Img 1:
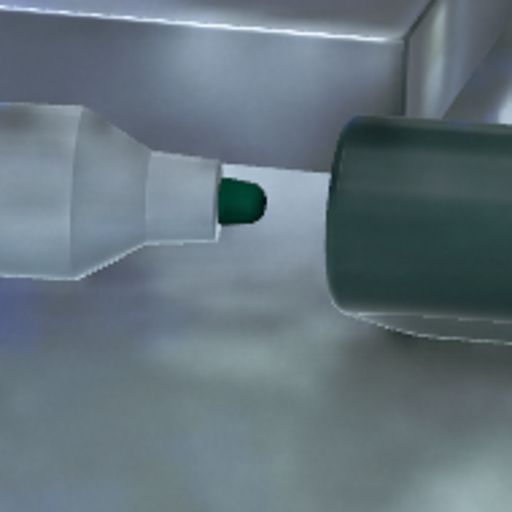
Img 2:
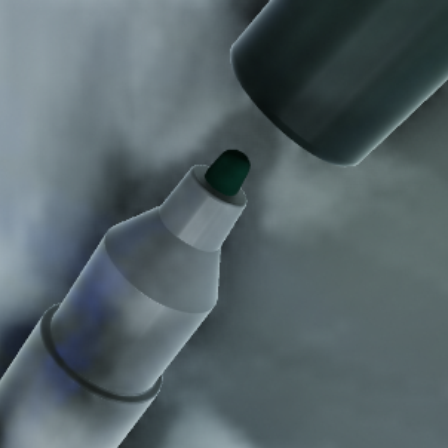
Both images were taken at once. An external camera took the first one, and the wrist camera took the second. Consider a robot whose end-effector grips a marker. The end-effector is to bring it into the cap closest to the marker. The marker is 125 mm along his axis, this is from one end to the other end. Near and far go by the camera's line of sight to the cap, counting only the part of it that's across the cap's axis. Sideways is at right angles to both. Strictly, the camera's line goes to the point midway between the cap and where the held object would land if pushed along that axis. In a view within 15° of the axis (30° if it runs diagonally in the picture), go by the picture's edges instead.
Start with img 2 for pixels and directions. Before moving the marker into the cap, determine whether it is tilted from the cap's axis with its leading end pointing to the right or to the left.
left

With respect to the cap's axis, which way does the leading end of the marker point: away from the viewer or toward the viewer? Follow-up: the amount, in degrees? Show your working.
Leading end at (241, 153)
30 mm back along its center line: (103, 349)
If it were straight, that would be at (79, 326)
The difference has a component of 2.1 px toward the viewer
At about 4.62 px/mm, that's 2.1 / 4.62 = 0.5 mm
Its back end leans asin(0.5 / 30) = 1° that way, so its leading end points away from the viewer
Answer: away, 1°

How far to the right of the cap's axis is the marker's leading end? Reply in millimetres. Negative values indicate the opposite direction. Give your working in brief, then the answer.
Leading end at (241, 153), cap at (293, 106)
Gap along the axis ≈ 7.0 mm
Pushed straight in, it lands at (289, 103)
Its miss has a component of 4.9 px to the left
Scale that way ≈ 10.09 px/mm
Offset = 4.9 / 10.09 = 0.5 mm
Answer: -0.5
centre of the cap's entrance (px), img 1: (345, 212)
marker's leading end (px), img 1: (266, 203)
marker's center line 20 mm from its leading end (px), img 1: (34, 190)
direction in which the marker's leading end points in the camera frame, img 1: [0.99, 0.06, -0.13]
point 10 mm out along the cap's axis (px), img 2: (226, 176)
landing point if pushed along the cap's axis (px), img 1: (346, 209)

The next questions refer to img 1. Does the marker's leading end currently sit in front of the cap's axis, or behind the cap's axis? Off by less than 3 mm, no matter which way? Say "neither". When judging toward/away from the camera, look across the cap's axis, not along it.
neither

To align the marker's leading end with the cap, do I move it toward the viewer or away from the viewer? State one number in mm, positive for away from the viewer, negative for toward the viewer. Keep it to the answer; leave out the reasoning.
-0.4
